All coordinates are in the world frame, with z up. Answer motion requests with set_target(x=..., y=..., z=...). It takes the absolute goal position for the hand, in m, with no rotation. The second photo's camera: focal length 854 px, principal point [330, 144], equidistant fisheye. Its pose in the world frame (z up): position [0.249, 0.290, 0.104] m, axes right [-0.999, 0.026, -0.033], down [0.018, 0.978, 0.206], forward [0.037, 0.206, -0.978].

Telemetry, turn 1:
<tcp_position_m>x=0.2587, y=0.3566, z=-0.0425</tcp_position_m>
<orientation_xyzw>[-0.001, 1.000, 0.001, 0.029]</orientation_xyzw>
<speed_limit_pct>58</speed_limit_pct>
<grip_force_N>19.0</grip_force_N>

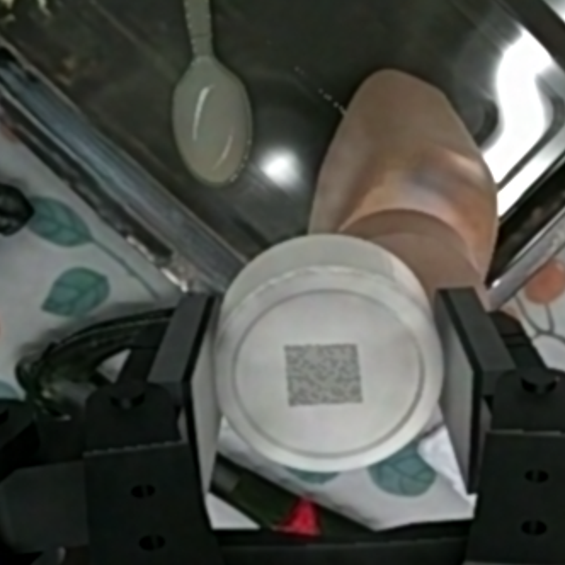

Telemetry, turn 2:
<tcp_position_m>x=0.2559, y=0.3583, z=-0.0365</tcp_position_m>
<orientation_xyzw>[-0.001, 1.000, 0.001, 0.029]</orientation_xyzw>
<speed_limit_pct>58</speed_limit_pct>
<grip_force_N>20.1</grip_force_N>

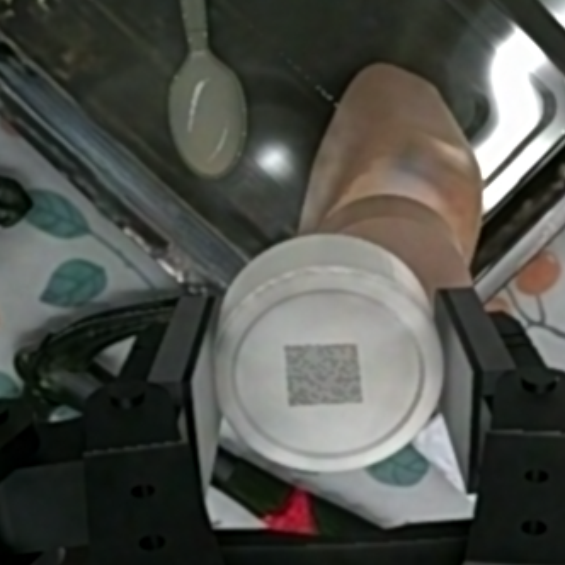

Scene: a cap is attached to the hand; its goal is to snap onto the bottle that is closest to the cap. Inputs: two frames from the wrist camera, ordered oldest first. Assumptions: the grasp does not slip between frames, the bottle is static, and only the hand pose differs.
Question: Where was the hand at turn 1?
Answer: x=0.2587, y=0.3566, z=-0.0425

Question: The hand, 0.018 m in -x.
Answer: set_target(x=0.2379, y=0.3583, z=-0.0365)
